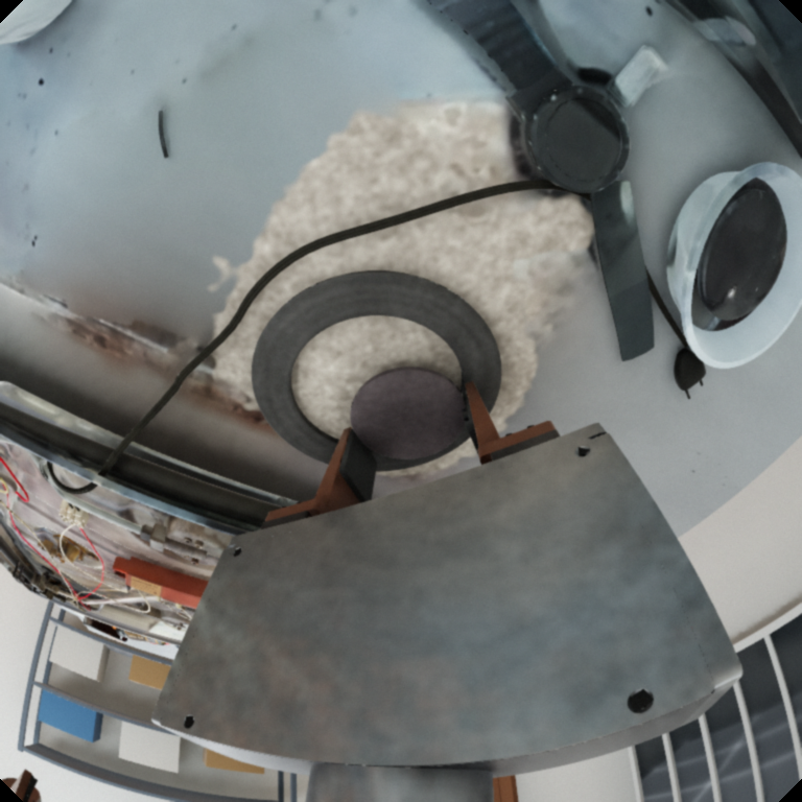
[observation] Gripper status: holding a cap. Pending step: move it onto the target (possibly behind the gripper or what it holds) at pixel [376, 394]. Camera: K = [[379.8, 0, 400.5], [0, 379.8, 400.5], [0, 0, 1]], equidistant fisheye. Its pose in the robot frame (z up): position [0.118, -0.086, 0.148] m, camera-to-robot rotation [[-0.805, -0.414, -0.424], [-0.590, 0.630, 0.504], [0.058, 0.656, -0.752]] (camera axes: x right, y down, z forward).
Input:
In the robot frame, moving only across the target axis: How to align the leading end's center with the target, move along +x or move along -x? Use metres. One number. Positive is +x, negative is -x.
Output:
0.019
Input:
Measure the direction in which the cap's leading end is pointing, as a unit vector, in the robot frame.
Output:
[-0.06, 0.03, -1.00]
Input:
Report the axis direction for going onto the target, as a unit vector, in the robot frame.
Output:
[0.00, 0.00, -1.00]
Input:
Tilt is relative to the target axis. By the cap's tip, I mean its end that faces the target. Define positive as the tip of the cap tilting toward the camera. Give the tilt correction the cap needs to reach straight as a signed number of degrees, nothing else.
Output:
3
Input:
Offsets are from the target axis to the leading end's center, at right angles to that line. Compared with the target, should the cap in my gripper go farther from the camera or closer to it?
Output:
It should go closer to the camera.
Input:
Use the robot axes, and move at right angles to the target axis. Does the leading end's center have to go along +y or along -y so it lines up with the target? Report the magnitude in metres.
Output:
+y, 0.001 m
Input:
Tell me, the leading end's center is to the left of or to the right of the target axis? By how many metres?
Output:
right, 0.015 m
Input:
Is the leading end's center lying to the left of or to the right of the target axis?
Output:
right
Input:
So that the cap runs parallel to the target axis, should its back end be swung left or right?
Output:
right
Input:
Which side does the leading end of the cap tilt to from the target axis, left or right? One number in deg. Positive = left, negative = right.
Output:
-2
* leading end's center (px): [408, 413]
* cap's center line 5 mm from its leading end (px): [408, 420]
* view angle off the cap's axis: 40°
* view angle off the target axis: 40°
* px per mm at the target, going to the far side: 1.6
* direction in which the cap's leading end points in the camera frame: [-0.03, -0.61, 0.79]
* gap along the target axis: 0.004 m
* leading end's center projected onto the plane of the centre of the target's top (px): [407, 409]
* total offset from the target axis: 0.019 m
